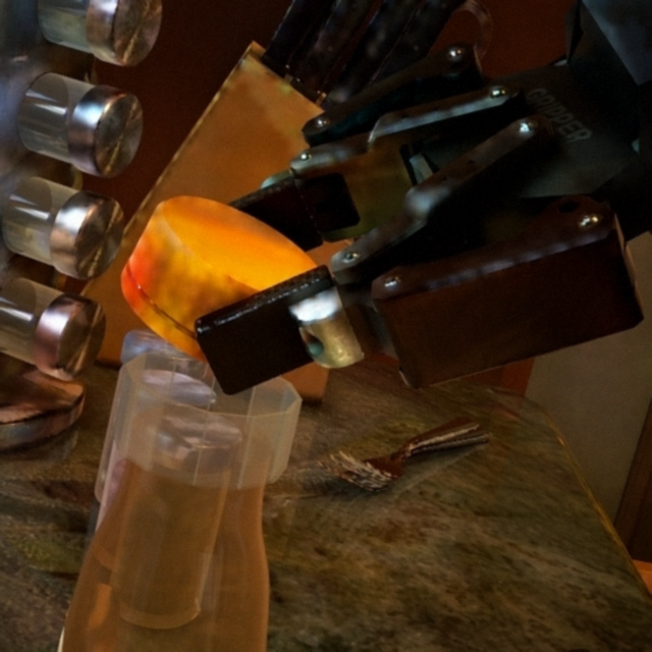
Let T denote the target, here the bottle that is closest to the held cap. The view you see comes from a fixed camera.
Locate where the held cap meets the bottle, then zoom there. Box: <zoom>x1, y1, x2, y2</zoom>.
<zoom>40, 90, 420, 470</zoom>
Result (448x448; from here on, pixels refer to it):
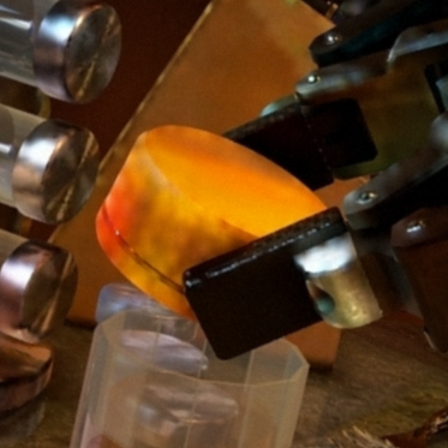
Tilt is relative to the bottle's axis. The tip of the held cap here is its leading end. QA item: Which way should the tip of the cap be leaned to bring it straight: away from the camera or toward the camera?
The tip should be leaned 6.4° toward the camera.
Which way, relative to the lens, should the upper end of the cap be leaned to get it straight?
Away from the lens
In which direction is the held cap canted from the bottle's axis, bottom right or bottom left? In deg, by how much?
15.7 degrees left
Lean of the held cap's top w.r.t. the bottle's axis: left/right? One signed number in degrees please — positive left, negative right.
-15.7
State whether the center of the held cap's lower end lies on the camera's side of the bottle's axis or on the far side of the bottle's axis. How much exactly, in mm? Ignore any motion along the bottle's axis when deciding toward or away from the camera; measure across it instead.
10.8 mm to the far side
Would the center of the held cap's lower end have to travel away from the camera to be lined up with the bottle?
No
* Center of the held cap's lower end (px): (197, 271)
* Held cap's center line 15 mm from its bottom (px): (226, 217)
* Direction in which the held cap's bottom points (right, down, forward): [-0.47, 0.81, 0.35]
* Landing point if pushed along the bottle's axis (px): (186, 324)
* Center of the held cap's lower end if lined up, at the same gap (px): (217, 289)
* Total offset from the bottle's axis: 12.0 mm
